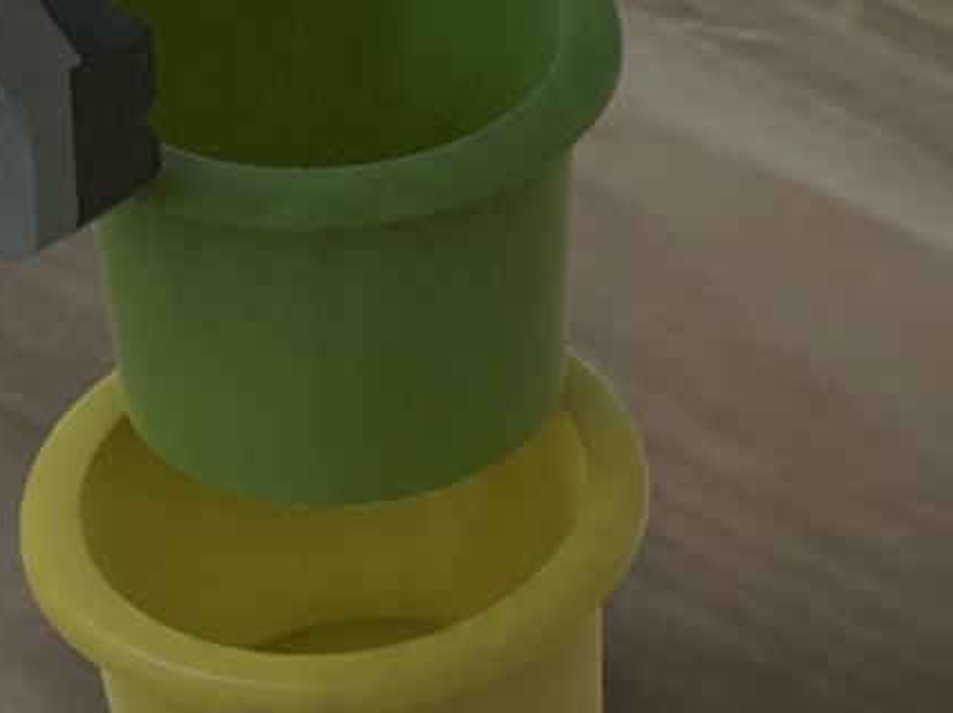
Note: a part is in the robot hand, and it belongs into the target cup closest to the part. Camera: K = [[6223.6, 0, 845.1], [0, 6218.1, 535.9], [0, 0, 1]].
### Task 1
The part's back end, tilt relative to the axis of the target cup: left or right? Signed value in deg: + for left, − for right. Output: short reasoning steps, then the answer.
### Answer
Bottom at (344, 377)
30 mm back along its center line: (325, 93)
If it were straight, that would be at (311, 103)
The difference has a component of 15.0 px right
At about 11.76 px/mm, that's 15.0 / 11.76 = 1.3 mm
Its back end leans asin(1.3 / 30) = 2° that way, so its bottom points left
Answer: -2
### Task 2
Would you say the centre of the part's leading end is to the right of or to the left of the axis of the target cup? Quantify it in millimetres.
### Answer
2.2 mm right
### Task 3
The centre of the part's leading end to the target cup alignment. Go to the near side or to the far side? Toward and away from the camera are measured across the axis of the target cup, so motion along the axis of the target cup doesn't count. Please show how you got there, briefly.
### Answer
Bottom at (344, 377), target cup at (332, 482)
Gap along the axis ≈ 4.0 mm
Pushed straight in, it lands at (348, 411)
Its miss has a component of 68.2 px to the far side
Scale that way ≈ 7.16 px/mm
Offset = 68.2 / 7.16 = 9.5 mm
Answer: near side
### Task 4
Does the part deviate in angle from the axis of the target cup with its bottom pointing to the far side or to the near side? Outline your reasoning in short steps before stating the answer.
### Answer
If it were straight, the part would be seen about 51° from end-on
It's seen about 54° from end-on
Its back end leans 54 - 51 = 3° to the far side, so its bottom points to the near side
Answer: near side
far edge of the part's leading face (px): (328, 251)
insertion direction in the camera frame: [0.04, 0.76, 0.65]
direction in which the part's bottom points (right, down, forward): [0.01, 0.79, 0.61]
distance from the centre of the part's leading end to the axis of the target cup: 9.8 mm
